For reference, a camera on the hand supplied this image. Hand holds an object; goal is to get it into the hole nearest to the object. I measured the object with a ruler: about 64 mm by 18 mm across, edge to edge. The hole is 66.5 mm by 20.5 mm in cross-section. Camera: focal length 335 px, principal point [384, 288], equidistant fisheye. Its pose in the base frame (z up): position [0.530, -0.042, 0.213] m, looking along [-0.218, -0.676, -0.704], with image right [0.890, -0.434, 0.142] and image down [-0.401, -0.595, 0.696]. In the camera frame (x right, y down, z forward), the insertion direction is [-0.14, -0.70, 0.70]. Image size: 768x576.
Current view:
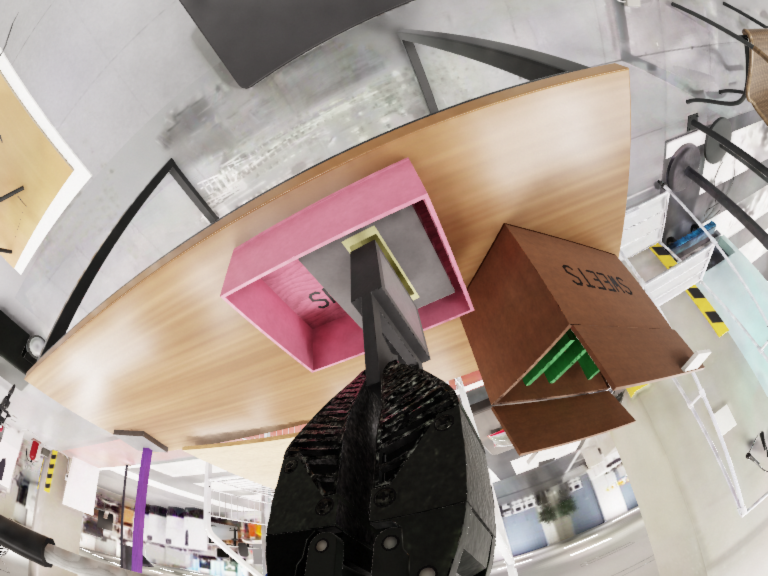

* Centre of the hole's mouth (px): [384, 272]
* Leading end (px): [385, 281]
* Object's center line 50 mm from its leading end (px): [394, 331]
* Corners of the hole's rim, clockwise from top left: [348, 247], [376, 233], [414, 293], [391, 304]
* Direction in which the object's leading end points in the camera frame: [-0.09, -0.58, 0.81]
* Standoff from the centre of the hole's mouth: 12.7 mm
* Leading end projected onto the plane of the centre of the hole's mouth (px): [383, 269]
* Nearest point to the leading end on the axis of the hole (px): [386, 284]
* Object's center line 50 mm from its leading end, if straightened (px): [398, 340]

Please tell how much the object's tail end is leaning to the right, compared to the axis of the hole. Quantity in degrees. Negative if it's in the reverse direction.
-1

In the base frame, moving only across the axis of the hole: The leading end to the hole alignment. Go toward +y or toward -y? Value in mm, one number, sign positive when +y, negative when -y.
-3.2

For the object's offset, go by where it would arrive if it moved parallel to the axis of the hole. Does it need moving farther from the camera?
Yes.

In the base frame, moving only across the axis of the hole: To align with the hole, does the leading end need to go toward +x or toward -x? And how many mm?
-x, 0.6 mm

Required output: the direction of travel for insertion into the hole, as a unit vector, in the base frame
[0.00, 0.00, -1.00]

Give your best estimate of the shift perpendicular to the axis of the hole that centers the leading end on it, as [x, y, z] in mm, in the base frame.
[-0.6, -3.2, 0.0]

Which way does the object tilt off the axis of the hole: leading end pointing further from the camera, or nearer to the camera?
Further

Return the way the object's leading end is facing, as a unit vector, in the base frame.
[-0.02, -0.16, -0.99]
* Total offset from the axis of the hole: 3.3 mm
